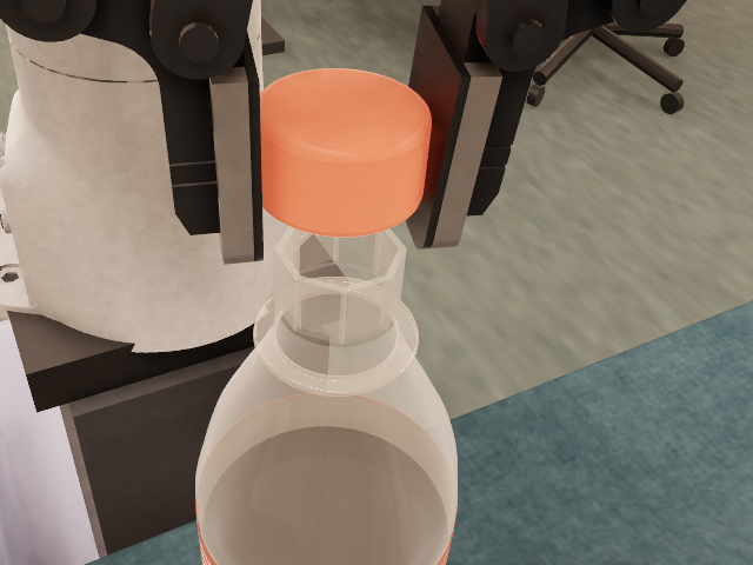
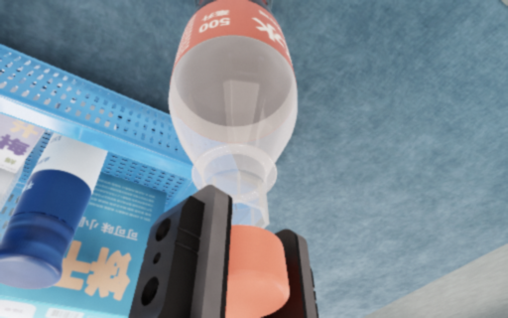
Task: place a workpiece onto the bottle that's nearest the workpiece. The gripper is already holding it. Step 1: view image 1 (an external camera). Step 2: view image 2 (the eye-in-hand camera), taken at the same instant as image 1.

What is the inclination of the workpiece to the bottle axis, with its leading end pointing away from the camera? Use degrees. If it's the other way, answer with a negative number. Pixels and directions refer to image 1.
-1.6
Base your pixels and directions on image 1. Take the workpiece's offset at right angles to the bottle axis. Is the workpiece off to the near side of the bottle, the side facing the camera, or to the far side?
far
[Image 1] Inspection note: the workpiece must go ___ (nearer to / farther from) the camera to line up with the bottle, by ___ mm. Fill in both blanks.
Nearer to, 1 mm
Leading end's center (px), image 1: (338,191)
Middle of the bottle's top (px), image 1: (341,248)
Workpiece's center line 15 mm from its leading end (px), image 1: (342,114)
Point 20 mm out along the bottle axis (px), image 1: (347,155)
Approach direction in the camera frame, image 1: [-0.08, 0.75, 0.66]
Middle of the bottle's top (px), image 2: (234,221)
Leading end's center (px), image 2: (236,249)
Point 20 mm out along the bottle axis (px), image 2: (235,277)
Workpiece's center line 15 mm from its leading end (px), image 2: (238,296)
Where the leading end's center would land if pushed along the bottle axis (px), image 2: (236,219)
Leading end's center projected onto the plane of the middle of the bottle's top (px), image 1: (335,243)
